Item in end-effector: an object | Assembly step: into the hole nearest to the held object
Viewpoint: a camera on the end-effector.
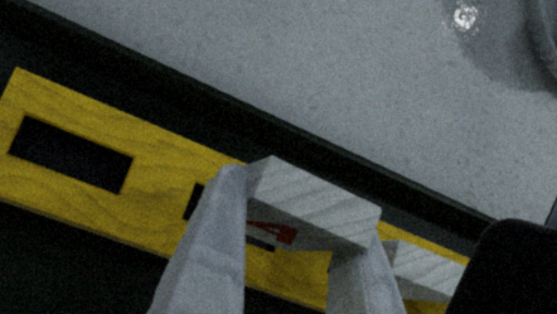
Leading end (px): (248, 215)
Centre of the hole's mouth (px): (236, 218)
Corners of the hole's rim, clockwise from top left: (195, 180), (287, 217), (275, 254), (181, 219)
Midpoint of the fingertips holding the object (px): (292, 207)
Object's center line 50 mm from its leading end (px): (311, 205)
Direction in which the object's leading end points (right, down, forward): [-0.46, 0.11, 0.88]
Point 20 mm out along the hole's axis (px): (254, 214)
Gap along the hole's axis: 22.9 mm
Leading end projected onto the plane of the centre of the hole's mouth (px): (228, 220)
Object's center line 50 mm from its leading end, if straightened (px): (310, 202)
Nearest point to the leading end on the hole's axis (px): (257, 213)
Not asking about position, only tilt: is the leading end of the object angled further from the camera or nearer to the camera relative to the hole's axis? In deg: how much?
0 degrees
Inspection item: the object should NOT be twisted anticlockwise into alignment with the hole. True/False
False
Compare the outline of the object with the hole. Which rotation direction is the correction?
Counterclockwise
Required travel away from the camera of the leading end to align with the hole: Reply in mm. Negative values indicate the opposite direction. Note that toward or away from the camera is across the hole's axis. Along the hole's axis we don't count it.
+2.9
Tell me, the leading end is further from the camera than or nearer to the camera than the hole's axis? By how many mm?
Nearer, 2.9 mm
